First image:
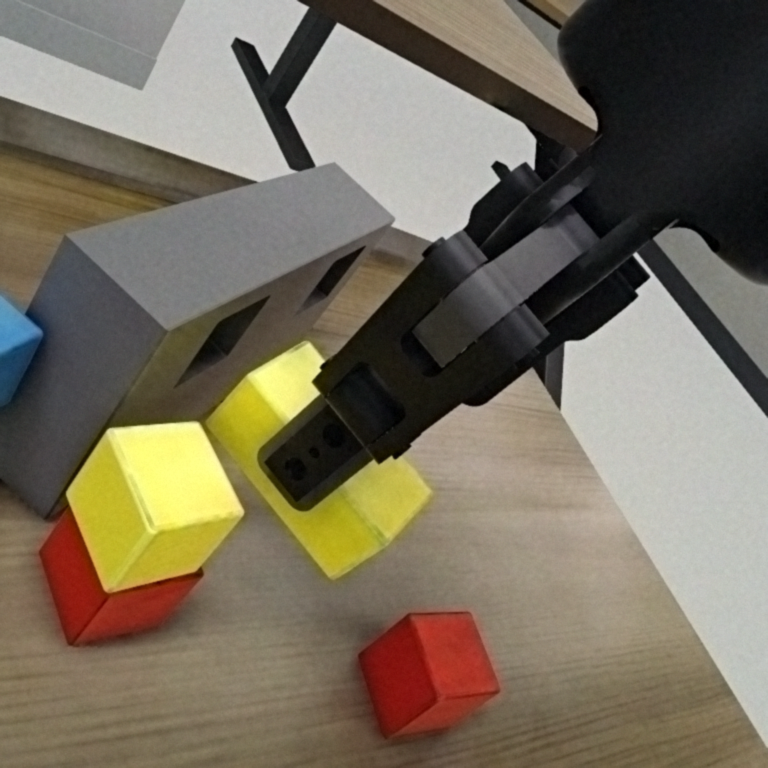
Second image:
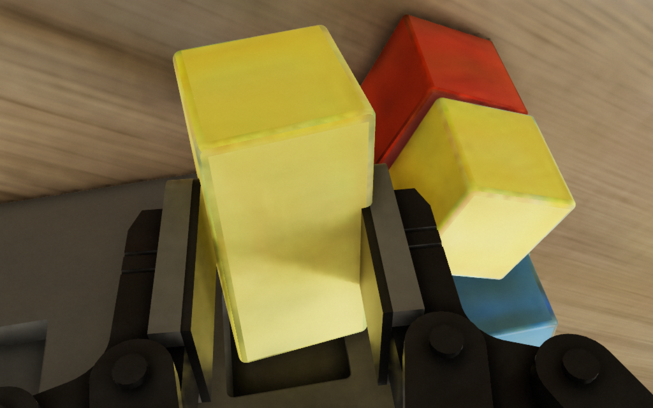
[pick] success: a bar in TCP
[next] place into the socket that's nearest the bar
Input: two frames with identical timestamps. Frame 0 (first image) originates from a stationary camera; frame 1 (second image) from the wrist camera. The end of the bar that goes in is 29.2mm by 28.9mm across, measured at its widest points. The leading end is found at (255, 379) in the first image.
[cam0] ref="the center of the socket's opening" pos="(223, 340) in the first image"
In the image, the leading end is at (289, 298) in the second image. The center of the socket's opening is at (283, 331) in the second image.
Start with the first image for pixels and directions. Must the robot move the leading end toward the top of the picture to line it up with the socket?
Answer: Yes

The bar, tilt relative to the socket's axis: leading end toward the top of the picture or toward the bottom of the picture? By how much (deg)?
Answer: Up, 7°

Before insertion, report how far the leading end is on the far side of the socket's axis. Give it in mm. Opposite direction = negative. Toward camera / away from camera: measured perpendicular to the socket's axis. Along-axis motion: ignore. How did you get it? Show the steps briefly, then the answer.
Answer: The first image: leading end at (255, 379), socket at (223, 340)
The second image: leading end at (289, 298), socket at (283, 331)
Let g be the gap along the axis, d the offset away from the first image's camera, and s the offset downward in the first image
s ≈ 1.8 mm
In the first image it looks 15.0 mm out along the axis: 0.98 g + 0.22 d = 15.0
In the second image it looks 3.4 mm across the axis (right is positive): -0.72 d + 0.7 s = 3.4
Solving: g = 16.0 mm, d = -3.0 mm
Final answer: -3.0

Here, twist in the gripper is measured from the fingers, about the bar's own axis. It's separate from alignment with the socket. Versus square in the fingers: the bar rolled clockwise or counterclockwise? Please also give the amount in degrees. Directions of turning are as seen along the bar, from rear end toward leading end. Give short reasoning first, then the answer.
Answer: Across its leading end, its midline runs from (223, 399) to (285, 362)
Square in the fingers, that would run from (228, 393) to (280, 367)
So it's rolled about 12° counterclockwise
Final answer: Counterclockwise, 12°

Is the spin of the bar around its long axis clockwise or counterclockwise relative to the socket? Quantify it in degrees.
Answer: Counterclockwise, 9°
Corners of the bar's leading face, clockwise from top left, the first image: (246, 373), (308, 337), (263, 385), (202, 422)
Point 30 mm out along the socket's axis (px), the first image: (294, 407)
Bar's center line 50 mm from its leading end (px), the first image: (361, 508)
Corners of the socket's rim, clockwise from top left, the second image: (221, 290), (333, 272), (352, 377), (227, 398)
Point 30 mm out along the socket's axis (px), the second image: (266, 267)
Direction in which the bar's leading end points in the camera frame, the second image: [0.02, 0.70, 0.71]
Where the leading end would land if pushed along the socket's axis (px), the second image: (297, 330)
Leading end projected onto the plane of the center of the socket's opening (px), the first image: (217, 343)

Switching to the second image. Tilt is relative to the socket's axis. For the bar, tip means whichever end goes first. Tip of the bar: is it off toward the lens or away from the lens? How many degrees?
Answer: Toward the lens, 6°

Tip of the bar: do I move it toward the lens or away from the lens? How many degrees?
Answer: Away from the lens, 6°
